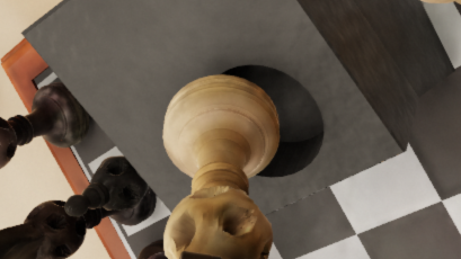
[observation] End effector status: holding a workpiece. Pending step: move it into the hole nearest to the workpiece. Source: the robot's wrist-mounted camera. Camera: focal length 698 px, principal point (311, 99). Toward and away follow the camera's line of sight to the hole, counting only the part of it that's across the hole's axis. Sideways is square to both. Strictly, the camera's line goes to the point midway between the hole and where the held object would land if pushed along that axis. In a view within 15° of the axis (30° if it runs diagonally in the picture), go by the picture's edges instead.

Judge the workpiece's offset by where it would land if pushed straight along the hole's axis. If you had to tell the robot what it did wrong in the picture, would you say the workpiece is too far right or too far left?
I'd say it's too far left.
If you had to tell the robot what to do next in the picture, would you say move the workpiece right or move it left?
I'd say move it right.
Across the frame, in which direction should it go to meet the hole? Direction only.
right
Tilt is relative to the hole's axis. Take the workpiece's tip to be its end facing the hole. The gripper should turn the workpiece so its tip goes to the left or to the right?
So the tip goes to the right.
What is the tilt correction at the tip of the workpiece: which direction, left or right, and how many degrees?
Right, 17°
